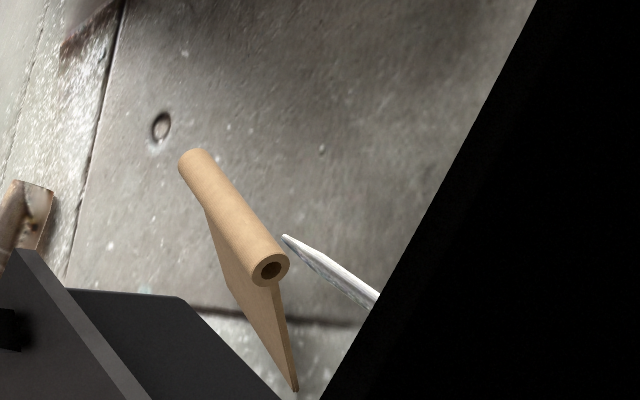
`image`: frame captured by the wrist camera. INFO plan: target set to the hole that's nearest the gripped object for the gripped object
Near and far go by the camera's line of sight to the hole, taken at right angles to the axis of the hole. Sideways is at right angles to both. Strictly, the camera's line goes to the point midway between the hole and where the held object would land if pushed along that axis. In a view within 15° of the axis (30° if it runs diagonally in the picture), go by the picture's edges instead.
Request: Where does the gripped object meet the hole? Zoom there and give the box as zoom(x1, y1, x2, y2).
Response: zoom(220, 150, 380, 310)
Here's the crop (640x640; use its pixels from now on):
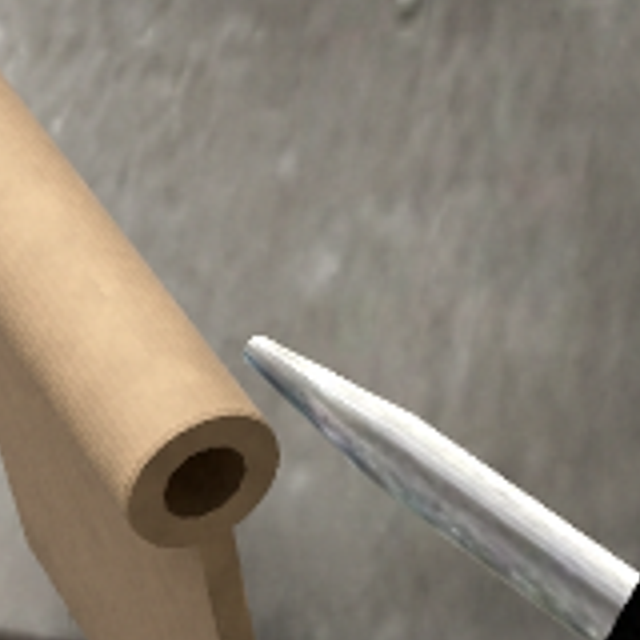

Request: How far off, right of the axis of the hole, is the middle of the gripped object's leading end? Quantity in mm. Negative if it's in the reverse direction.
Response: 8

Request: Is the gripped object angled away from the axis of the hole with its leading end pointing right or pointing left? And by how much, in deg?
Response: left, 13°

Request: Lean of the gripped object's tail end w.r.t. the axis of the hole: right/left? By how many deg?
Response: right, 13°

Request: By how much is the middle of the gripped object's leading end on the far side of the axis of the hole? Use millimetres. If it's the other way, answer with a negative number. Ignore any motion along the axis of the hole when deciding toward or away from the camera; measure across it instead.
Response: -10

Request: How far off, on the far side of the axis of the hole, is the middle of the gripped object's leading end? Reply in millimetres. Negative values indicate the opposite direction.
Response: -10
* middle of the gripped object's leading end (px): (254, 348)
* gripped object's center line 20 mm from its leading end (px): (465, 501)
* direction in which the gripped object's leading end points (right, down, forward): [-0.69, -0.44, 0.58]
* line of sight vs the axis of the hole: 50°
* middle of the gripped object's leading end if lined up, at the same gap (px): (214, 496)
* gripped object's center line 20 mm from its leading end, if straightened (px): (405, 541)
